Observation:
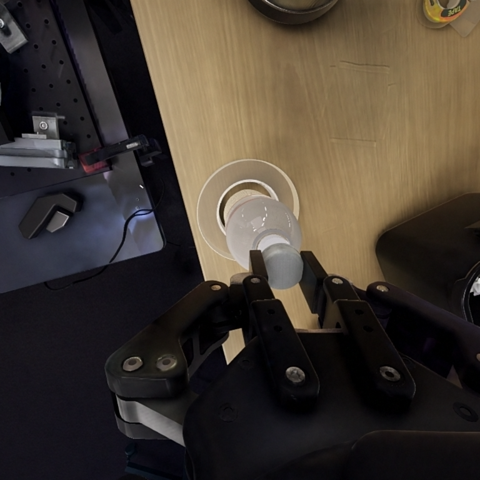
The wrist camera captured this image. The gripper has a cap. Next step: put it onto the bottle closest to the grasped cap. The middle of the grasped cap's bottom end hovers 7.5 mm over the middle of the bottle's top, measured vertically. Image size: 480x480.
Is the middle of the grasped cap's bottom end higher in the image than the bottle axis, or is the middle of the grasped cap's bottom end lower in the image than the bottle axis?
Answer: lower

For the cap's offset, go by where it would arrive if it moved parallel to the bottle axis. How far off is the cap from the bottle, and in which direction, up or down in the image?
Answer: 4 mm down

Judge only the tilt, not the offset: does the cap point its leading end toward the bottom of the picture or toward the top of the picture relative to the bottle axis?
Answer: up

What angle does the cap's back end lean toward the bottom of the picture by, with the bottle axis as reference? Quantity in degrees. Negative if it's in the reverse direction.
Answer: 7.5

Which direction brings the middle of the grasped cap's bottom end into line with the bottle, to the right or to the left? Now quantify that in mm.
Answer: left, 1 mm

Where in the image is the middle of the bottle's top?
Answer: (275, 253)

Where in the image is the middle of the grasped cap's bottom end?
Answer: (279, 262)

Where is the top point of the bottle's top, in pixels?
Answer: (276, 237)

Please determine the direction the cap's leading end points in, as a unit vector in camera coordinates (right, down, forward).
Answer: [-0.02, -0.37, 0.93]

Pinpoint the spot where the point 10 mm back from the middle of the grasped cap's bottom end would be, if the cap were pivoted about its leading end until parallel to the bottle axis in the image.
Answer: (283, 268)

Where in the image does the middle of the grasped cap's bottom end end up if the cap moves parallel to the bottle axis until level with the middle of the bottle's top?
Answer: (277, 259)

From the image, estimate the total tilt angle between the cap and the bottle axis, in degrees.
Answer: 8.2°
